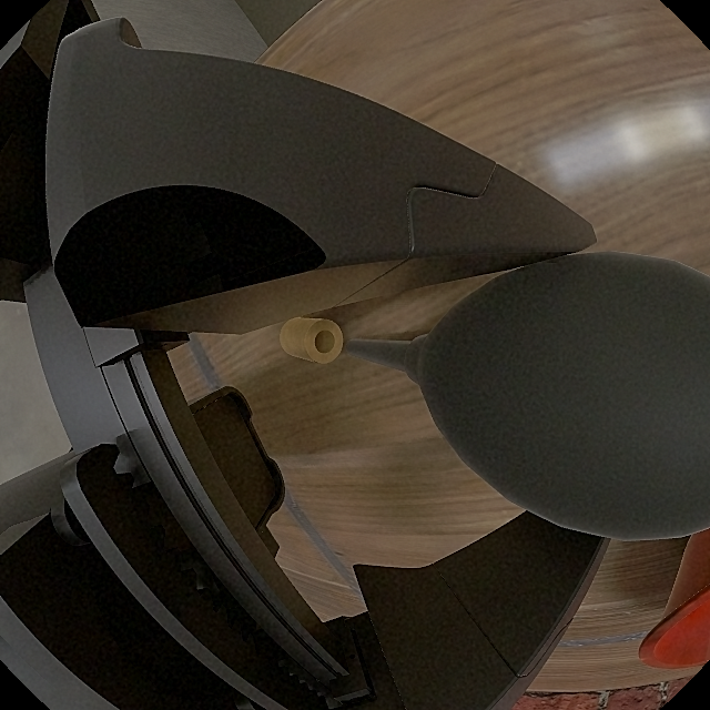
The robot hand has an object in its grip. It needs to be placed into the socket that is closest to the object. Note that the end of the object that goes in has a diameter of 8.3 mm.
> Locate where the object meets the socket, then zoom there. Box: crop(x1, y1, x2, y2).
crop(290, 270, 430, 410)
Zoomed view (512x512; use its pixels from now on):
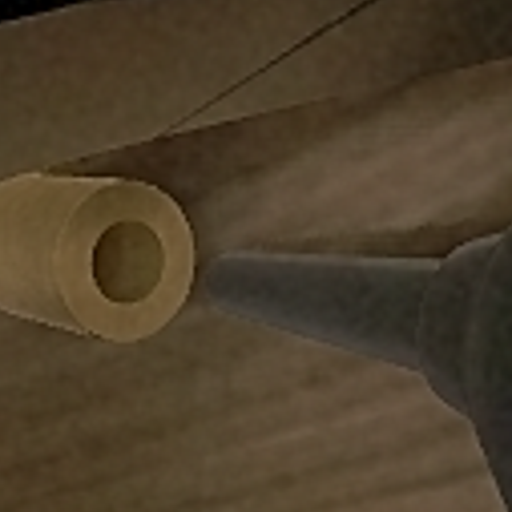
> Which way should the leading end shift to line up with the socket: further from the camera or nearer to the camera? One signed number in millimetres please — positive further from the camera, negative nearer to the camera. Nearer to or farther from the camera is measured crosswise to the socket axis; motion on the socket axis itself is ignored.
-5.5
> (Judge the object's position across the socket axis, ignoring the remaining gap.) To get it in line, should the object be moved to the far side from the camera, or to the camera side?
To the camera side, 5.5 mm.
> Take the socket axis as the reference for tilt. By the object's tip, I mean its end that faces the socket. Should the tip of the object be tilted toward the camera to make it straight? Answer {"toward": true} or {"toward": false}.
{"toward": true}
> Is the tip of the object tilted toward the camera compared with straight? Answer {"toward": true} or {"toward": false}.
{"toward": false}
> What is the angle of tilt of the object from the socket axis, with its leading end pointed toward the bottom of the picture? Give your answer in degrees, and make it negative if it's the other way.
0
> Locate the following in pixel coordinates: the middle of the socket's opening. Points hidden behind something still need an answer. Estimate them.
[128, 262]
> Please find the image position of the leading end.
[227, 281]
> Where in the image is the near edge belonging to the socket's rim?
[91, 255]
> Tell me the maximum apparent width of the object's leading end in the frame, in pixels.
62 px
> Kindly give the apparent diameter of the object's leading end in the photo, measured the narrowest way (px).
52 px
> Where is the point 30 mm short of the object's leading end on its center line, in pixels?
[416, 311]
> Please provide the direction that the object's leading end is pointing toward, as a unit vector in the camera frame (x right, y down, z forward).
[-0.55, -0.11, 0.83]
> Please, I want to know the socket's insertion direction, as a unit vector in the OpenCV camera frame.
[-0.59, -0.12, 0.80]
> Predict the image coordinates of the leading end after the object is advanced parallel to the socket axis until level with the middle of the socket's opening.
[168, 270]
